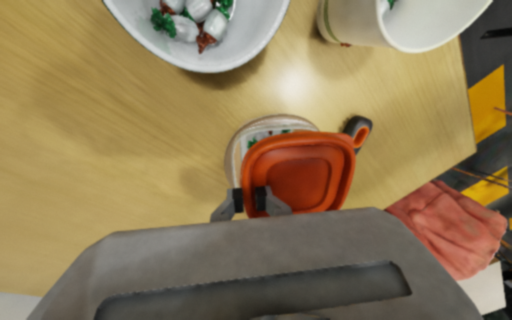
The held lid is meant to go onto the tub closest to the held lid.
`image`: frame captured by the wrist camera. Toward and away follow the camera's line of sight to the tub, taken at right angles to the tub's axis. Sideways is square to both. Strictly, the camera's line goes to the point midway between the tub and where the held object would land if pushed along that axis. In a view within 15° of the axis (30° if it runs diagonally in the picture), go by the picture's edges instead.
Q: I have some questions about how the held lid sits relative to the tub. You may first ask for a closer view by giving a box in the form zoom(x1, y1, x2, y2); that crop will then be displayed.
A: zoom(210, 70, 390, 250)
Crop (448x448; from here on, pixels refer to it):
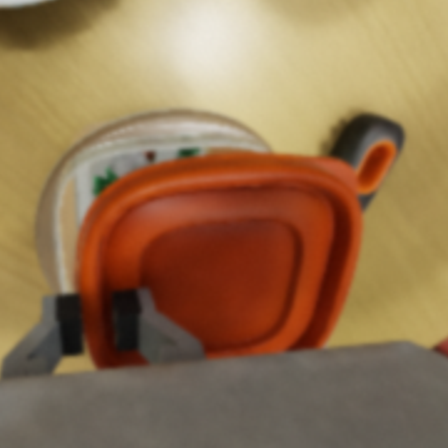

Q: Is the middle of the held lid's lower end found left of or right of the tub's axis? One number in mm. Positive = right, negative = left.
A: 12.8

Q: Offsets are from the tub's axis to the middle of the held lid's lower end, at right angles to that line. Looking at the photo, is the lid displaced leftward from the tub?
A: No

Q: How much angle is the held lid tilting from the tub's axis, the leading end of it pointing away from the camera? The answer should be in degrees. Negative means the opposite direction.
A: 4

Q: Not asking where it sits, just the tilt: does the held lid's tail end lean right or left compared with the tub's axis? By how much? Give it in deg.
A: 0 degrees

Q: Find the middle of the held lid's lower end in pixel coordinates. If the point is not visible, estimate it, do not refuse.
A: [216, 278]

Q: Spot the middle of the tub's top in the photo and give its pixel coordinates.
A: [169, 249]

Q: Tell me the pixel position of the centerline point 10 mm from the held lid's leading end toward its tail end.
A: [224, 292]

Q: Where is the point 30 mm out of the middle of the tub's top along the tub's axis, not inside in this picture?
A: [188, 291]

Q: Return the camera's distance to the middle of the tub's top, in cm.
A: 19.8 cm

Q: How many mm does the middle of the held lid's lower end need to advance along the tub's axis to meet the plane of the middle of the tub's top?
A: 25.6 mm

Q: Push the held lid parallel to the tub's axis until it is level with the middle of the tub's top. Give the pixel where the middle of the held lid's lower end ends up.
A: [197, 244]

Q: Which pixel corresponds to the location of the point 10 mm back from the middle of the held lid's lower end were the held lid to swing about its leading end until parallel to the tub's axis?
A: [225, 293]
